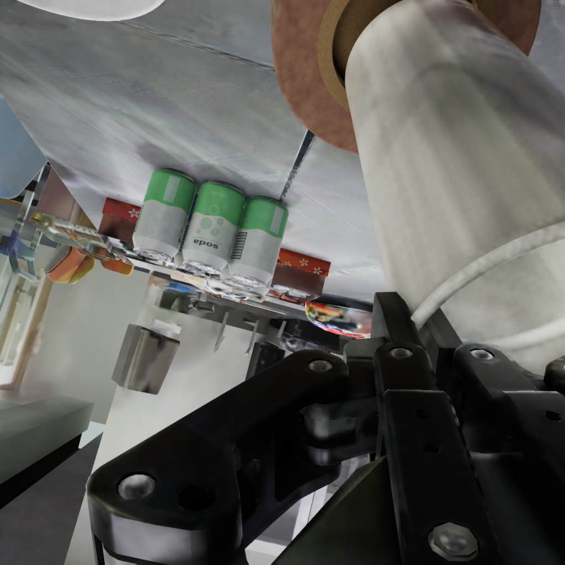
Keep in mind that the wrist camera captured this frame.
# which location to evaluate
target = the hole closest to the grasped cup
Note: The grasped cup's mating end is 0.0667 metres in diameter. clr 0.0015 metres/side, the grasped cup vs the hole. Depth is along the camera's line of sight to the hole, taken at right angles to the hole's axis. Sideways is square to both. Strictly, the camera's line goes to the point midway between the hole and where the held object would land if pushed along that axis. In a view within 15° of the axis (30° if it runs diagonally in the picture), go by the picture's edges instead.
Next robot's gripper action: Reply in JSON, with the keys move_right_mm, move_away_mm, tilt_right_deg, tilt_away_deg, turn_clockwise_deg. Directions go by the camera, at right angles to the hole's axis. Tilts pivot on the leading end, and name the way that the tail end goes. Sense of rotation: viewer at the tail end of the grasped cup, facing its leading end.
{"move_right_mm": 0.0, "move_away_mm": -0.1, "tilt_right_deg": -1, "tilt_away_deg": -5, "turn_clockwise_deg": 0}
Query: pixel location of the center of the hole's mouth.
(405, 44)
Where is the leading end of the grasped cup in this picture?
(416, 66)
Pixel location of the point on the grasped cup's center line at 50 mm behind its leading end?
(450, 132)
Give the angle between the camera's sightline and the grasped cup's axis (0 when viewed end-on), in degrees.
34.6 deg
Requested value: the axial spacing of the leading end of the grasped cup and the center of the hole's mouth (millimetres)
23.2 mm
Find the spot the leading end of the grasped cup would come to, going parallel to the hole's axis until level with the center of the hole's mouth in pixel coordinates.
(405, 44)
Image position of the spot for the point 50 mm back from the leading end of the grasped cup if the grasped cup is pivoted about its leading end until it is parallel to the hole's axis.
(445, 125)
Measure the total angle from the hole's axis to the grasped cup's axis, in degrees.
4.7 deg
